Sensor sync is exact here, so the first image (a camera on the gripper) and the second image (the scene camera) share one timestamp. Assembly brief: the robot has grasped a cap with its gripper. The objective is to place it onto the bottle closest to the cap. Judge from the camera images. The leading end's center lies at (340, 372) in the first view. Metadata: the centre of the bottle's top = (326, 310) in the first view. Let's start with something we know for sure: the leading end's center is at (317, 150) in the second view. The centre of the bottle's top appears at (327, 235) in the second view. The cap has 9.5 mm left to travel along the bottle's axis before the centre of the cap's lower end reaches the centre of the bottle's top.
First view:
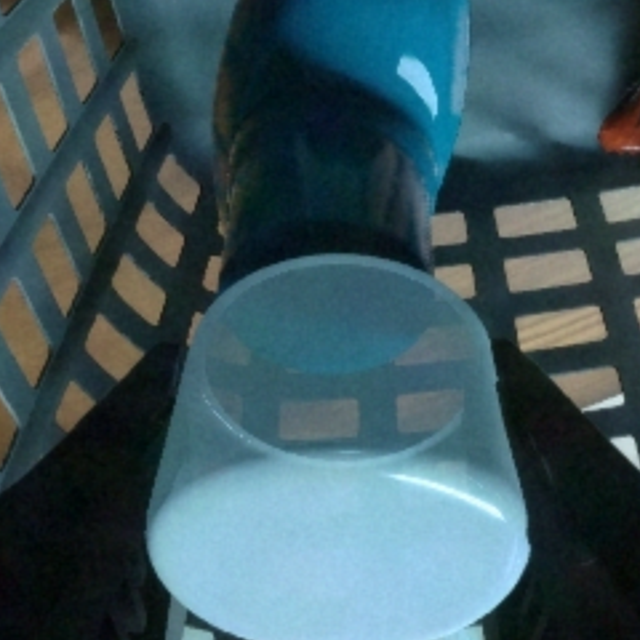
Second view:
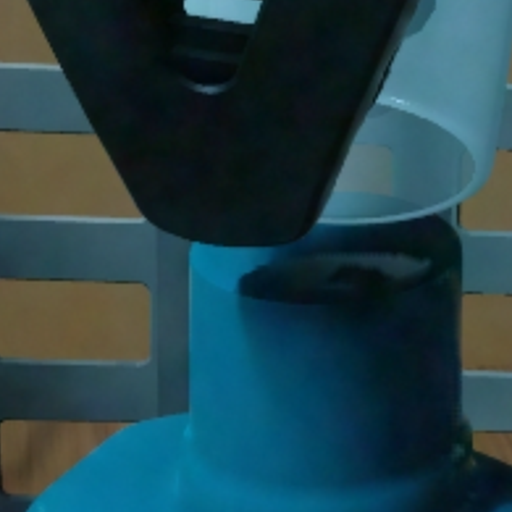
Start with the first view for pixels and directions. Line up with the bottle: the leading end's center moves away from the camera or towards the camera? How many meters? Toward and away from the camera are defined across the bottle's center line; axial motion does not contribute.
0.000 m
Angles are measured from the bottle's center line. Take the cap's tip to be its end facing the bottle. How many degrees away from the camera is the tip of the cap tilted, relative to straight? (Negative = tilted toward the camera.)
7°
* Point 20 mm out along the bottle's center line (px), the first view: (320, 447)
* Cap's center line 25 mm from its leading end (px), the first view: (337, 557)
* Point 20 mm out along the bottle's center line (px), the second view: (327, 38)
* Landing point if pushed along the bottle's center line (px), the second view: (318, 243)
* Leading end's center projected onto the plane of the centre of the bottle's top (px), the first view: (342, 312)
